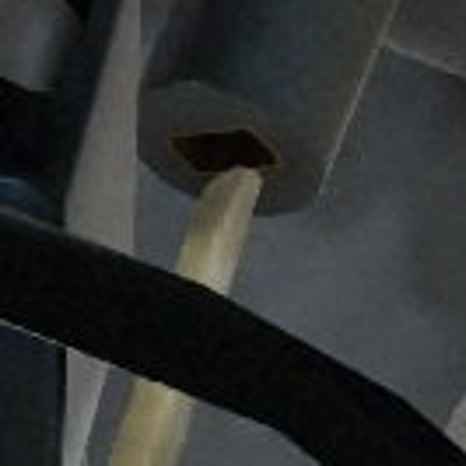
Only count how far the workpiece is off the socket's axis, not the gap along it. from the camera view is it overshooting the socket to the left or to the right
to the right
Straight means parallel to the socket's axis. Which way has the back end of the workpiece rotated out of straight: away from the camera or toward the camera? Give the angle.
Toward the camera, 2.9°
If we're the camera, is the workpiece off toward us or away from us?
toward us
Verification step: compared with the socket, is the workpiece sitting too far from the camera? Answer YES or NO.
NO
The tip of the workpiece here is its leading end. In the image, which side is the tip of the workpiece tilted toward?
Left
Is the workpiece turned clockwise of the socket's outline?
No.
